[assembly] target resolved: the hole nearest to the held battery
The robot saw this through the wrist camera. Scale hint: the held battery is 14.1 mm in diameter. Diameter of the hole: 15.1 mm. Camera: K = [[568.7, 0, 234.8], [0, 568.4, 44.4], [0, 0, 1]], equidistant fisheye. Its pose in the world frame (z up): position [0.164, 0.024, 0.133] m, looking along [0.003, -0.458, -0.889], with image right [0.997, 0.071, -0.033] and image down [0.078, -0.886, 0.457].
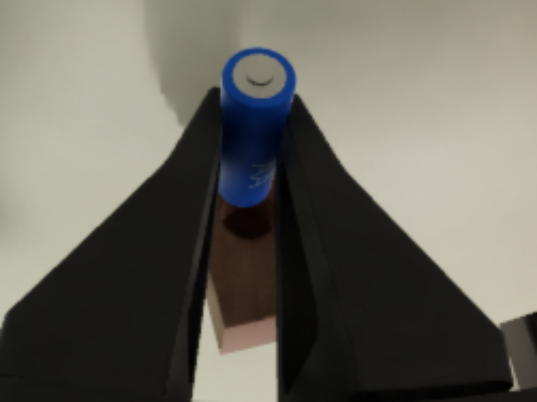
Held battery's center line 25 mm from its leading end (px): [250, 137]
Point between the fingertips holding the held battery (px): [252, 108]
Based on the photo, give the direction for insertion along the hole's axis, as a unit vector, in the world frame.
[0.00, -0.94, -0.33]
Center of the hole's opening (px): [249, 214]
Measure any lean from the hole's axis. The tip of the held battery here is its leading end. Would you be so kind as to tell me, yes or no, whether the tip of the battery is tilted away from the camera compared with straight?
Yes
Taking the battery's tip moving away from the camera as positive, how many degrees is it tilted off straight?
5°
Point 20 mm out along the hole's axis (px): [255, 177]
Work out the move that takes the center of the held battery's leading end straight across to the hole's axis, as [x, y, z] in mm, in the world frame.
[2.4, -1.4, 4.0]
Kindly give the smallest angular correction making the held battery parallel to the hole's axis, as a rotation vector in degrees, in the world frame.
[-5, 0, 0]
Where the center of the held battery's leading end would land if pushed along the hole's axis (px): [241, 199]
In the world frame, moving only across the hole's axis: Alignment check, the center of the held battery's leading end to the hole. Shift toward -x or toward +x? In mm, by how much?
2.4 mm +x
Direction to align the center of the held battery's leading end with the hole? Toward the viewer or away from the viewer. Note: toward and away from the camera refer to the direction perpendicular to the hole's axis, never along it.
Toward
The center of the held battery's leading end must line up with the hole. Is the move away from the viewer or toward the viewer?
Toward
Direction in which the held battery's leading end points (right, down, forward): [-0.05, 0.62, 0.79]
